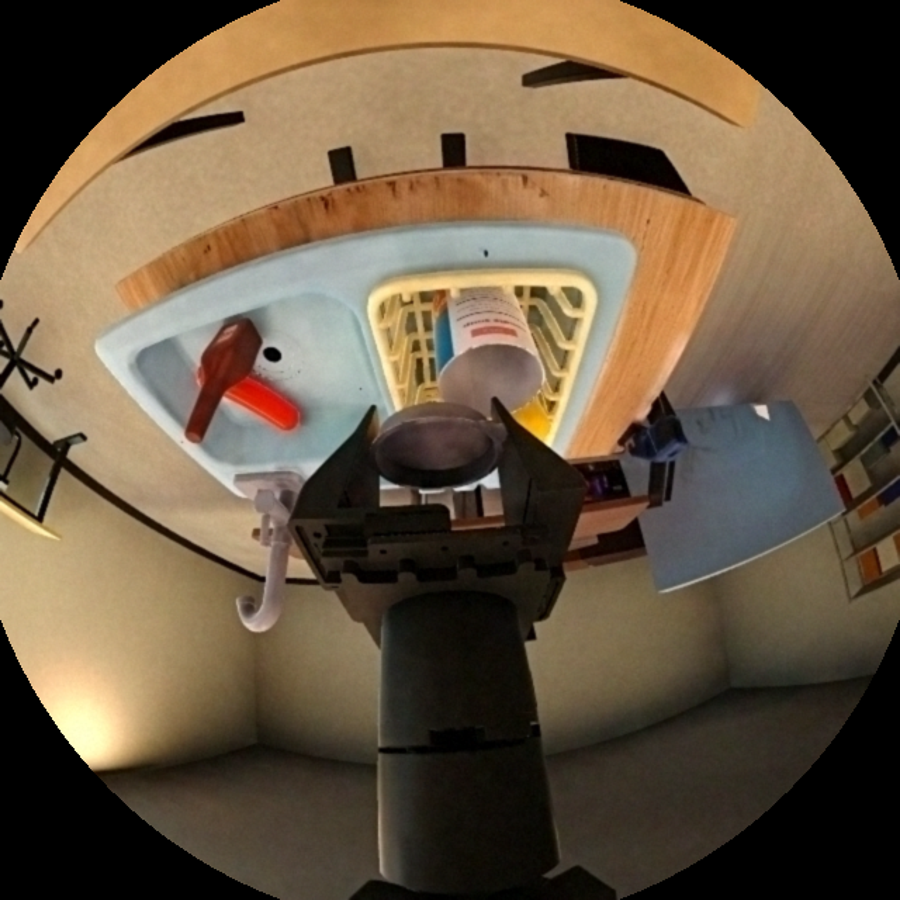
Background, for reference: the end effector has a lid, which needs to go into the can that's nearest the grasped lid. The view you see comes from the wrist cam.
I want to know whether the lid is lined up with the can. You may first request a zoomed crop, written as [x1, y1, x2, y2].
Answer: [250, 200, 570, 520]
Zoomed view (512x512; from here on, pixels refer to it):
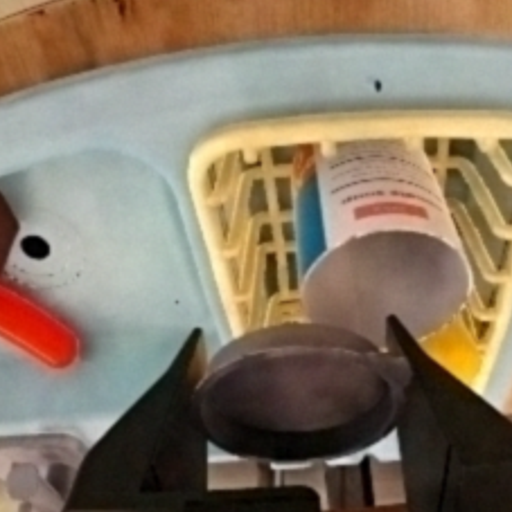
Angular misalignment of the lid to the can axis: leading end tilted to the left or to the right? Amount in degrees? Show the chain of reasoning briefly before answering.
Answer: Leading end at [297, 384]
10 mm back along its center line: [298, 411]
If it were straight, that would be at [298, 411]
The difference has a component of 0.0 px to the left
At about 3.24 px/mm, that's 0.0 / 3.24 = 0.0 mm
Its back end leans asin(0.0 / 10) = 0° that way
Final answer: 0 deg
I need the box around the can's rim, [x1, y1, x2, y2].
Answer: [303, 229, 469, 347]
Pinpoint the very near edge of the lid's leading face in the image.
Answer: [281, 323]
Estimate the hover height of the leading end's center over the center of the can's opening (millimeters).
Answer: 33.3
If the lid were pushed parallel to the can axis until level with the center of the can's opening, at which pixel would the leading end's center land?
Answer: [293, 307]
